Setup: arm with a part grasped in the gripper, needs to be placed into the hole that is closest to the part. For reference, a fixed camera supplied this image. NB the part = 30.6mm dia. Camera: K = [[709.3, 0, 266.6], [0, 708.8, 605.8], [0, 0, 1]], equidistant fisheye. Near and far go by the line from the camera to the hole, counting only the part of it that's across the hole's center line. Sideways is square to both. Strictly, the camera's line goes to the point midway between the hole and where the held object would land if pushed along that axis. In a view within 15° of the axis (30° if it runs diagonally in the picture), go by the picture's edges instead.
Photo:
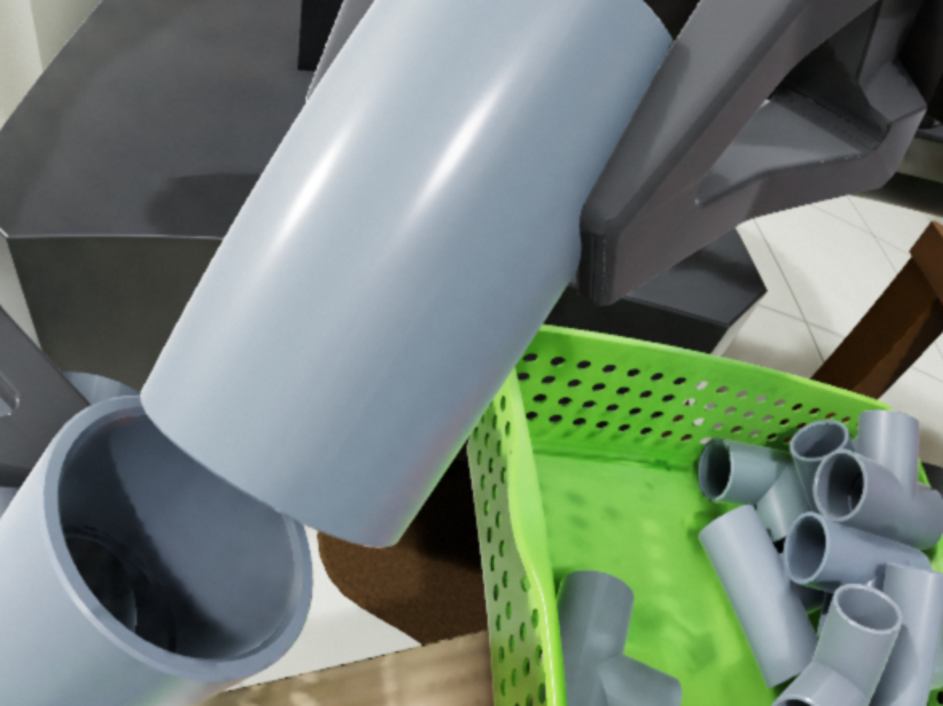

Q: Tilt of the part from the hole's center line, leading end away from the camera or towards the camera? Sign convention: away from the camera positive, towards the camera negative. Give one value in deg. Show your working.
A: If it were straight, the part would be seen about 52° from end-on
It's seen about 76° from end-on
Its rear end leans 76 - 52 = 24° away from the camera, so its leading end points towards the camera
Final answer: -24
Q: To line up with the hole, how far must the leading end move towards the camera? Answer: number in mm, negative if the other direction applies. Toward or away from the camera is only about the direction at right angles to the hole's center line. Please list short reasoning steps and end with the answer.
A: Leading end at (272, 461), hole at (191, 525)
Gap along the axis ≈ 14.9 mm
Pushed straight in, it lands at (197, 525)
Its miss has a component of 4.5 px away from the camera
Scale that way ≈ 6.15 px/mm
Offset = 4.5 / 6.15 = 0.7 mm
Final answer: +0.7
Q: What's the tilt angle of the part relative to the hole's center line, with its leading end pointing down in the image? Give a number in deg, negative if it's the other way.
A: +19
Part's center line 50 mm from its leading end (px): (522, 62)
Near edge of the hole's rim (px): (103, 602)
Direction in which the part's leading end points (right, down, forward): [-0.49, 0.77, 0.40]
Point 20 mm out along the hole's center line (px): (297, 434)
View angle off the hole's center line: 43°
